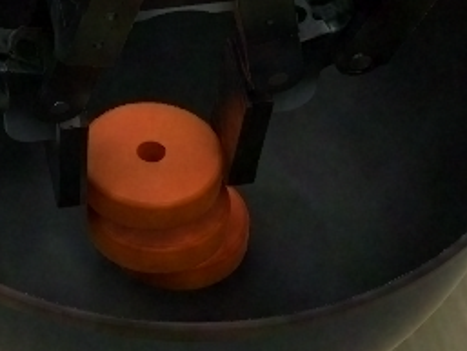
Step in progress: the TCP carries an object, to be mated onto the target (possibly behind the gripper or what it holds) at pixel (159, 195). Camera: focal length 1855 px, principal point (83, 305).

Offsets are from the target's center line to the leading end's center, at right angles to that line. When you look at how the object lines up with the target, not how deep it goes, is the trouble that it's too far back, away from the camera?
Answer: Yes
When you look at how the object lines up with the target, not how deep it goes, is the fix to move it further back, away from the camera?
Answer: No
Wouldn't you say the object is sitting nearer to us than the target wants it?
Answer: No
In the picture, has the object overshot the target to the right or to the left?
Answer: It has overshot to the left.
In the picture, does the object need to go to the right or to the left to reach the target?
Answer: It needs to go to the right.
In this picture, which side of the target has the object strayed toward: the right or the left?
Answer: It has strayed toward the left.
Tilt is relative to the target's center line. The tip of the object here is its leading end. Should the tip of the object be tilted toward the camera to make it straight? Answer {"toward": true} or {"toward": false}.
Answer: {"toward": true}
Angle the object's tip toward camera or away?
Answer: toward
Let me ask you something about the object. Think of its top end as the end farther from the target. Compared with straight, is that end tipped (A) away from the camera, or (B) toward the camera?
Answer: B
